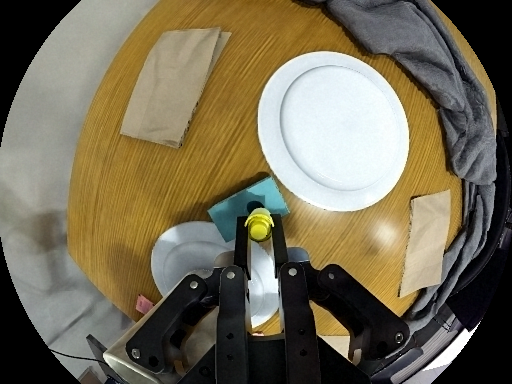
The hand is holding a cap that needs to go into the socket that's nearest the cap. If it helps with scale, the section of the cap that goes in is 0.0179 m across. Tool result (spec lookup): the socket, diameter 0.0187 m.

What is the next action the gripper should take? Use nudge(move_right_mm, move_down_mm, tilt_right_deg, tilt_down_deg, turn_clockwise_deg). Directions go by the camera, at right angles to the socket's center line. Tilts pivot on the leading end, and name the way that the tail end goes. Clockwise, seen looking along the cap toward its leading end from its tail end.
nudge(-7.0, 2.4, -1, -1, 0)
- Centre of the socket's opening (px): [254, 211]
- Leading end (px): [260, 217]
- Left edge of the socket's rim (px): [244, 210]
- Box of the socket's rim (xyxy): [244, 200, 265, 221]
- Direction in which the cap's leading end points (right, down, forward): [0.07, -0.16, 0.98]
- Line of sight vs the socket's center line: 15°
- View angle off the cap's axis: 18°
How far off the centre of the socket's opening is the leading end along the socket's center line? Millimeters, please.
Hard to tell at this size: probably 19 to 36 mm. A closer look would settle it.
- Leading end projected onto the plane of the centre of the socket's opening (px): [262, 208]
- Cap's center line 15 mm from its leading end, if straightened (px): [259, 224]
